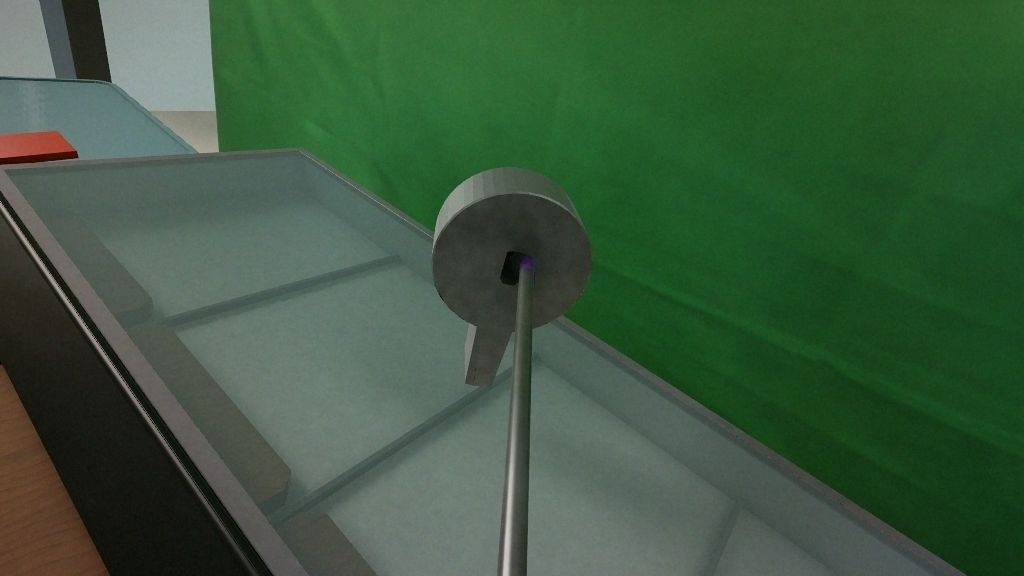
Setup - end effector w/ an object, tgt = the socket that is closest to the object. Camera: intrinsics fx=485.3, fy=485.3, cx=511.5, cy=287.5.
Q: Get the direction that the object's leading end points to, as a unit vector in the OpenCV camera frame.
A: [0.05, -0.52, 0.85]
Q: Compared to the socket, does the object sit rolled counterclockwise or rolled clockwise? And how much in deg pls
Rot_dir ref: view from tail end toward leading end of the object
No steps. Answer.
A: counterclockwise, 20 deg
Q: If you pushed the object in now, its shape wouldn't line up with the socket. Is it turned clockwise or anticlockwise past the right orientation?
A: It's turned anticlockwise past it.
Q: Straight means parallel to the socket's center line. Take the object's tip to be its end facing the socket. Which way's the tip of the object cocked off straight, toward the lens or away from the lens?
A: Away
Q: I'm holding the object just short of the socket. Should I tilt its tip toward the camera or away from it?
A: Toward the camera.
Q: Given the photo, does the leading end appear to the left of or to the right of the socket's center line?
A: right
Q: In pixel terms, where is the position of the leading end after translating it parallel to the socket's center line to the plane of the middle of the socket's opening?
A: (527, 265)
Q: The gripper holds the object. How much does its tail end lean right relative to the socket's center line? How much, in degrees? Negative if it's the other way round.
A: -7
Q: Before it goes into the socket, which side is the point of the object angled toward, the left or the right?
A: It's angled toward the right.
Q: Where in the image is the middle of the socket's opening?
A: (512, 268)
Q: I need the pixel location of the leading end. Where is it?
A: (528, 268)
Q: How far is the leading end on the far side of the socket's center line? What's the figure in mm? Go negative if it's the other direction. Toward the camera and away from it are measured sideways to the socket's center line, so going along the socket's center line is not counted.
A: -0.1
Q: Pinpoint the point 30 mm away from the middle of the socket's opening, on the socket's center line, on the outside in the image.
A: (520, 313)
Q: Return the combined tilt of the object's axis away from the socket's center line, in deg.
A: 7 deg
